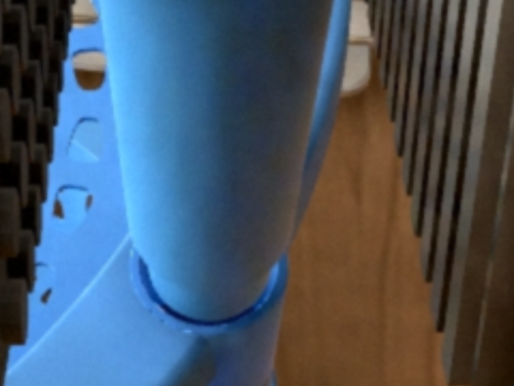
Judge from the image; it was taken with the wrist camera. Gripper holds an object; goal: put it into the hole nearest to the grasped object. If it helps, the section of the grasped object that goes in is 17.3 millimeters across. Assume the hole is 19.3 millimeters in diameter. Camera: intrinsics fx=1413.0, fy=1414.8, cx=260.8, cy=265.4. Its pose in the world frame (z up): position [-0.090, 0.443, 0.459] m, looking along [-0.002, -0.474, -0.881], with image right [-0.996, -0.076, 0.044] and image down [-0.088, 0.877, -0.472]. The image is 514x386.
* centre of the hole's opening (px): [208, 263]
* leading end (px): [209, 263]
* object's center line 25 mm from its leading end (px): [211, 195]
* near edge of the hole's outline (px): [207, 324]
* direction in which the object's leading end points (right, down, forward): [-0.04, 0.34, 0.94]
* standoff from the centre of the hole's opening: 3.1 mm
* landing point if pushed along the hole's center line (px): [209, 274]
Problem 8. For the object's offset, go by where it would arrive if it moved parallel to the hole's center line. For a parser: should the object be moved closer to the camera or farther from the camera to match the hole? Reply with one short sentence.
It should be moved farther from the camera.
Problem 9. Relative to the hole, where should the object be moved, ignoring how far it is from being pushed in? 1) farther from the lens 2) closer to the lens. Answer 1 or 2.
1
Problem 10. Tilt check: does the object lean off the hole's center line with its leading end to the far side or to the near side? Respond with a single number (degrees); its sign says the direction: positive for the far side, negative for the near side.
8.4
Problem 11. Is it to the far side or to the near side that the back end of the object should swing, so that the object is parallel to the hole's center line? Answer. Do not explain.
far side
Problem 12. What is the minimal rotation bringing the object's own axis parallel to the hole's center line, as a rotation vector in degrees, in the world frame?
[8, 1, 0]
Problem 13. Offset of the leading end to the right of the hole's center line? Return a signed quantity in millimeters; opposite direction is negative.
0.2
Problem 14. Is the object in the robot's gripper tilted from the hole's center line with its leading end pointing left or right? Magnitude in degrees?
0.0°
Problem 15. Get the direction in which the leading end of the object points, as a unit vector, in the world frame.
[0.01, -0.15, -0.99]
